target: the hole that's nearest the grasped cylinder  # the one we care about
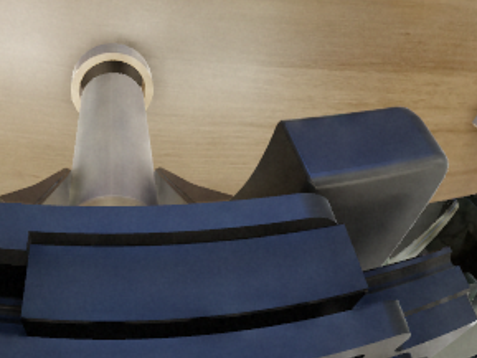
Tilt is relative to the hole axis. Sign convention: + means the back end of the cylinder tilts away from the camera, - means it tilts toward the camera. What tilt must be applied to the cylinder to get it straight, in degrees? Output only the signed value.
-2
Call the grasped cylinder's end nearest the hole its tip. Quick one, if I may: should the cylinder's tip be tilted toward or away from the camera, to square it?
Away
